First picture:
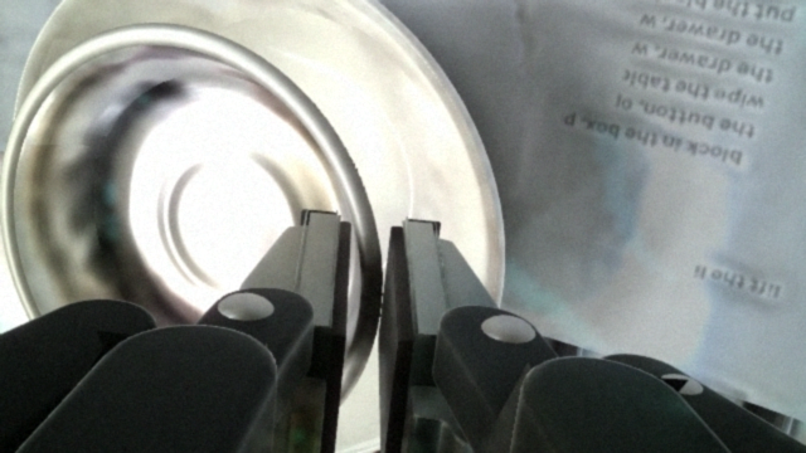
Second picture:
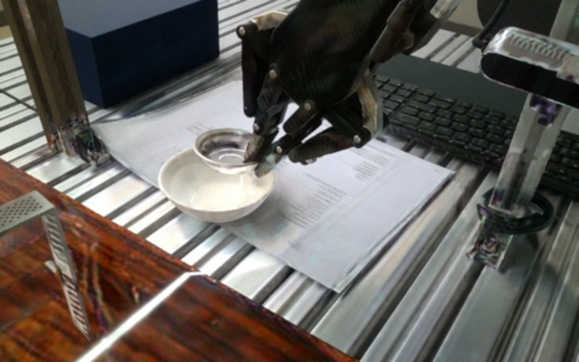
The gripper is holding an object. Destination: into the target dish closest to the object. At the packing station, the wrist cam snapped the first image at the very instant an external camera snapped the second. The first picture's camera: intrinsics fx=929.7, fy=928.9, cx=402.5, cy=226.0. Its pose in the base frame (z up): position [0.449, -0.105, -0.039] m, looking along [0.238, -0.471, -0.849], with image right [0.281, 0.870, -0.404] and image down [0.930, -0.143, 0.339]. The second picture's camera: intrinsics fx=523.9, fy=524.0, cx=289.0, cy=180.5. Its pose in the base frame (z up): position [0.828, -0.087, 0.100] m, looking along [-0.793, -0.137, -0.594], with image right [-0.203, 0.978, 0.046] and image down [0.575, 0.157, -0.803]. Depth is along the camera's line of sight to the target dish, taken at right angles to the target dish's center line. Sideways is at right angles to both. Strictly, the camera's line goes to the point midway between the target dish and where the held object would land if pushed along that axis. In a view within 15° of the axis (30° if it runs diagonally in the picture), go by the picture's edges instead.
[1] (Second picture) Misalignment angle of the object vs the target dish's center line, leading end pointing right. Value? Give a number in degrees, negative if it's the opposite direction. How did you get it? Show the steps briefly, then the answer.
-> Leading end at (231, 161)
10 mm back along its center line: (232, 151)
If it were straight, that would be at (231, 151)
The difference has a component of 0.9 px right
At about 1.2 px/mm, that's 0.9 / 1.2 = 0.8 mm
Its tail end leans asin(0.8 / 10) = 5° that way, so its leading end points left
So: -5

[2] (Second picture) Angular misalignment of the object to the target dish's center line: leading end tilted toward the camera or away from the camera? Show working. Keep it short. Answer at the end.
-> If it were straight, the object would be seen about 56° from end-on
It's seen about 59° from end-on
Its tail end leans 59 - 56 = 3° away from the camera, so its leading end points toward the camera
So: Toward

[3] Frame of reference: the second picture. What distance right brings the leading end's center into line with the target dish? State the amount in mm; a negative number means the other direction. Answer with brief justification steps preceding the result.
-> Leading end at (231, 161), target dish at (217, 175)
Gap along the axis ≈ 14.3 mm
Pushed straight in, it lands at (231, 175)
Its miss has a component of 14.1 px right
Scale that way ≈ 1.17 px/mm
Offset = 14.1 / 1.17 = 12.1 mm
So: -12.1

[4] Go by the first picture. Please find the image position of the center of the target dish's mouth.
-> (231, 225)

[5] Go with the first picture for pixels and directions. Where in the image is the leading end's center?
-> (231, 226)

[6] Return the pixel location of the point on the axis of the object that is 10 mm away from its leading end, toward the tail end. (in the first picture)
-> (194, 243)

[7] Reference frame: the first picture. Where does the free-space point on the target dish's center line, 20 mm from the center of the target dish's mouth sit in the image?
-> (161, 267)

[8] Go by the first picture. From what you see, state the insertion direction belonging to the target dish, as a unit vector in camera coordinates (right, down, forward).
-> [0.40, -0.34, 0.85]

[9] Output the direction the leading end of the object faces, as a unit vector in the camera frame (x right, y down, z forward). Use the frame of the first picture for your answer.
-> [0.38, -0.26, 0.89]

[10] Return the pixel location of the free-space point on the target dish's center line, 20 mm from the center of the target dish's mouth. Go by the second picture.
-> (217, 155)

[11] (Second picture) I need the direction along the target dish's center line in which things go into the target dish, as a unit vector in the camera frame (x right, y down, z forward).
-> [-0.05, 0.80, 0.59]

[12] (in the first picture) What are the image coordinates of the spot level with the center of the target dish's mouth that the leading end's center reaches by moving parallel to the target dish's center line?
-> (278, 197)

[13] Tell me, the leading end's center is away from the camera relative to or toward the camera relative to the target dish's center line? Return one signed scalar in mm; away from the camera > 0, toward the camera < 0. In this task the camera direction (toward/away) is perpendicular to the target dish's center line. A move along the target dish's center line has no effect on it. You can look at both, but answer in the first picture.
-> -12.1

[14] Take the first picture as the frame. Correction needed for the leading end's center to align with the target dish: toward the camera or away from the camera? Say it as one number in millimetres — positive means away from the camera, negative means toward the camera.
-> +12.1

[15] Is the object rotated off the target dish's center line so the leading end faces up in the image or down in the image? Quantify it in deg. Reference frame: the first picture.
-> Down, 4 degrees
